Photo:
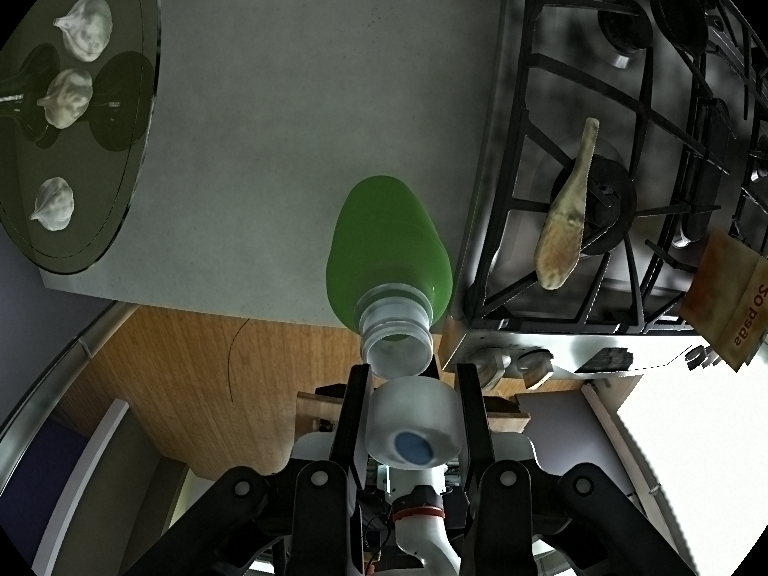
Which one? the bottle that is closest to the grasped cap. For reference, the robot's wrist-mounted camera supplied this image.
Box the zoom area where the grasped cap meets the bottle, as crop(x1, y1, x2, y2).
crop(320, 300, 530, 510)
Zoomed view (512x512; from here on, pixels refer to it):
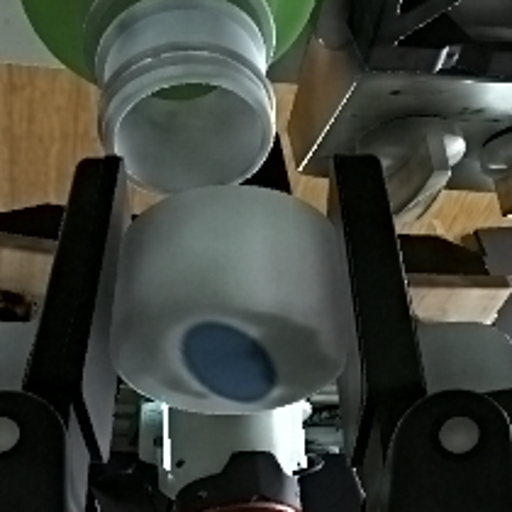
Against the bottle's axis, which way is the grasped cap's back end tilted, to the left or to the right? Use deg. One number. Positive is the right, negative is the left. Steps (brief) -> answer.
Leading end at (230,259)
10 mm back along its center line: (230,319)
If it were straight, that would be at (237,319)
The difference has a component of 7.8 px to the left
At about 7.94 px/mm, that's 7.8 / 7.94 = 1.0 mm
Its back end leans asin(1.0 / 10) = 6° that way, so its leading end points to the right
So: -6
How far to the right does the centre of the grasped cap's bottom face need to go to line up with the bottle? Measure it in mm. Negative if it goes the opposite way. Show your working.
Leading end at (230,259), bottle at (189,142)
Gap along the axis ≈ 18.6 mm
Pushed straight on, it lands at (217,165)
Its miss has a component of 25.5 px to the right
Scale that way ≈ 6.64 px/mm
Offset = 25.5 / 6.64 = 3.8 mm
So: -3.8
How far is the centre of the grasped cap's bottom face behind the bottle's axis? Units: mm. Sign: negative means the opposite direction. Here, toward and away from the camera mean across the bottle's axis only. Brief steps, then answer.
Leading end at (230,259), bottle at (189,142)
Gap along the axis ≈ 18.6 mm
Pushed straight on, it lands at (217,165)
Its miss has a component of 26.7 px away from the viewer
Scale that way ≈ 4.75 px/mm
Offset = 26.7 / 4.75 = 5.6 mm
So: 5.6
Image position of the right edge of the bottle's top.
(276,131)
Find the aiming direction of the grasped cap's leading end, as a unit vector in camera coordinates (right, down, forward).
[0.07, -0.50, 0.87]
